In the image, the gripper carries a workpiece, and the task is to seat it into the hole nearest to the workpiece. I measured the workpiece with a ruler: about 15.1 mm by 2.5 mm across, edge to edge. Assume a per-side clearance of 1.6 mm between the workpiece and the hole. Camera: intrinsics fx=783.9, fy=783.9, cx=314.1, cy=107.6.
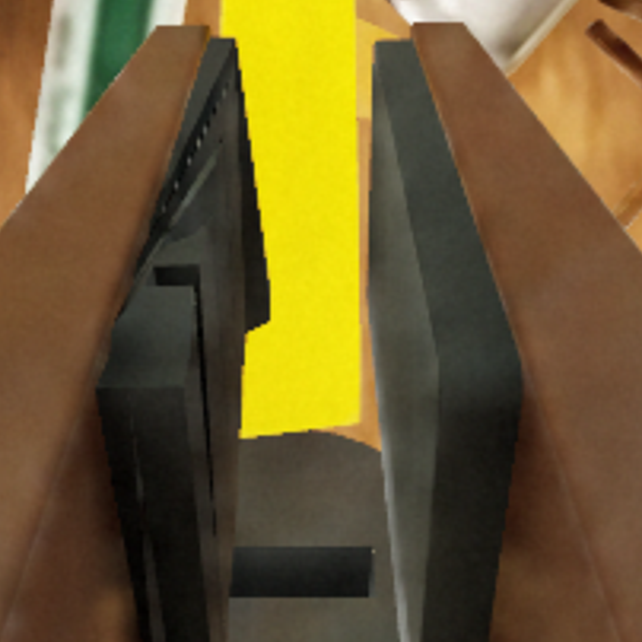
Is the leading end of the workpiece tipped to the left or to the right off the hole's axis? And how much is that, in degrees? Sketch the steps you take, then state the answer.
Leading end at [287, 422]
30 mm back along its center line: [288, 174]
If it were straight, that would be at [287, 176]
The difference has a component of 1.4 px to the right
At about 11.32 px/mm, that's 1.4 / 11.32 = 0.1 mm
Its rear end leans asin(0.1 / 30) = 0° that way
Answer: 0°

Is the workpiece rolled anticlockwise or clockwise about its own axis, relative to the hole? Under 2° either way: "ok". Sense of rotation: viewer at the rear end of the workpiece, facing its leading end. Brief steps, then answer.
Across its leading end, its midline runs from [214, 432] to [357, 413]
Matched to the hole, that would run from [214, 422] to [359, 423]
So it's rolled about 10° anticlockwise
Answer: Anticlockwise

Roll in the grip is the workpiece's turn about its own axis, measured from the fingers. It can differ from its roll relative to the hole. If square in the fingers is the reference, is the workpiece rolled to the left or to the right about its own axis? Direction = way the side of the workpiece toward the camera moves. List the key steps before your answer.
Across its leading end, its midline runs from [214, 432] to [357, 413]
Square in the fingers, that would run from [214, 422] to [359, 423]
So it's rolled about 10° to the right
Answer: Right

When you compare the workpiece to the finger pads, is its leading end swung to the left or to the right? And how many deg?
Left, 2°

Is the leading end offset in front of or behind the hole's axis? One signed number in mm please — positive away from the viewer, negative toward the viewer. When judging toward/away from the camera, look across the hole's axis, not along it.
4.3

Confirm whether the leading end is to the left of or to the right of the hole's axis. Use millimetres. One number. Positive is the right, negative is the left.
-0.4

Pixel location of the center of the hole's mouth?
[290, 571]

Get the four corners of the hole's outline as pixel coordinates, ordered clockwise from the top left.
[209, 546], [372, 546], [376, 597], [203, 597]

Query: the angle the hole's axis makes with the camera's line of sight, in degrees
34°

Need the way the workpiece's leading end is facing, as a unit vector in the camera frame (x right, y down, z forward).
[-0.02, 0.90, 0.43]

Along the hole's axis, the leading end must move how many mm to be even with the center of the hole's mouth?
17.7 mm

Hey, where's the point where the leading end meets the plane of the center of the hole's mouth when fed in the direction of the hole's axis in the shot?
[287, 534]

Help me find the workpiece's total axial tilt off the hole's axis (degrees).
1°
